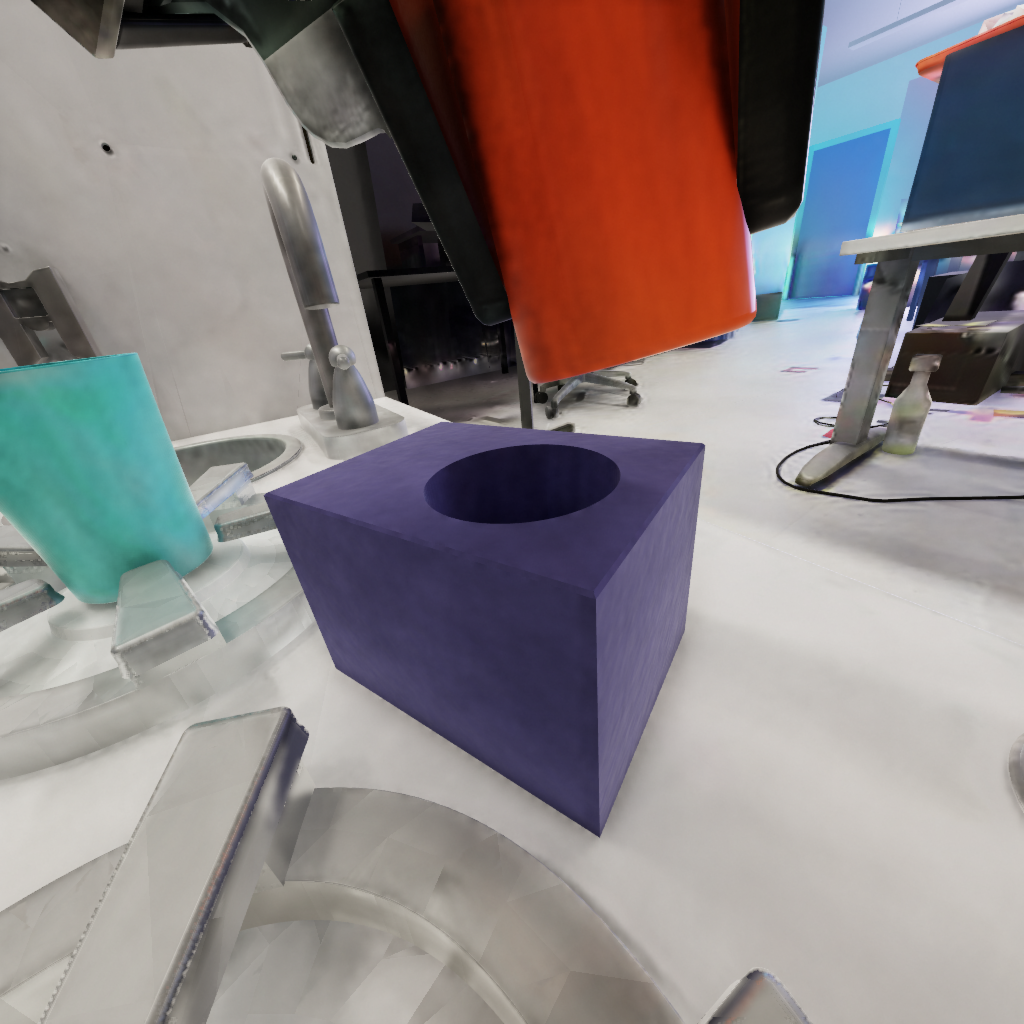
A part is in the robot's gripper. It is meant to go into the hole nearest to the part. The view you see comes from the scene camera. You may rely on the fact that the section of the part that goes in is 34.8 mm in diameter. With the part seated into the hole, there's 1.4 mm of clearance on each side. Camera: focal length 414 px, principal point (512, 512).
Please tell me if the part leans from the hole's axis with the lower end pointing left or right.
Right
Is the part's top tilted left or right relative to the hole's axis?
Left
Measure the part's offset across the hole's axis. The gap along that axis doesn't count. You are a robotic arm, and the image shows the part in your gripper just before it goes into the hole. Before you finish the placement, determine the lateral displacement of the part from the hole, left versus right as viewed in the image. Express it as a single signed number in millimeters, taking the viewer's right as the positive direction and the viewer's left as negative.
+20.5 mm
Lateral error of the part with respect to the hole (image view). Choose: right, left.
Right
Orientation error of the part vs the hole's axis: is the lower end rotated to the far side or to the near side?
Near side
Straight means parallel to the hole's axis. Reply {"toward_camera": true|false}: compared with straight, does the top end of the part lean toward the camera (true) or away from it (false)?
{"toward_camera": false}
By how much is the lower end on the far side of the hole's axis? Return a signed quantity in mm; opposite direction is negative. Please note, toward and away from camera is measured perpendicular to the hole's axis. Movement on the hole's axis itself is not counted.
-1.3
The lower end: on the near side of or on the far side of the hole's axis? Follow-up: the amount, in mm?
Near side, 1.3 mm
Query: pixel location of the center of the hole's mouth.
(520, 476)
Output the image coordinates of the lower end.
(633, 356)
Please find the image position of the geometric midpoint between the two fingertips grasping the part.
(618, 260)
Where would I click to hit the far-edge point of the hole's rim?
(528, 444)
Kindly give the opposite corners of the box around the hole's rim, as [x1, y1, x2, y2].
[423, 444, 620, 523]
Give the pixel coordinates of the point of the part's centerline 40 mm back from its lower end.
(579, 44)
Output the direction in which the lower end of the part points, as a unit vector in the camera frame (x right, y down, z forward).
[0.27, 0.91, 0.31]
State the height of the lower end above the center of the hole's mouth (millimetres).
20.3 mm
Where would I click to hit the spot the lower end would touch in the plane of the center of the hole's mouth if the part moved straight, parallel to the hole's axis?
(630, 472)
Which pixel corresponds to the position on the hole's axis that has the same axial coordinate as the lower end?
(509, 366)
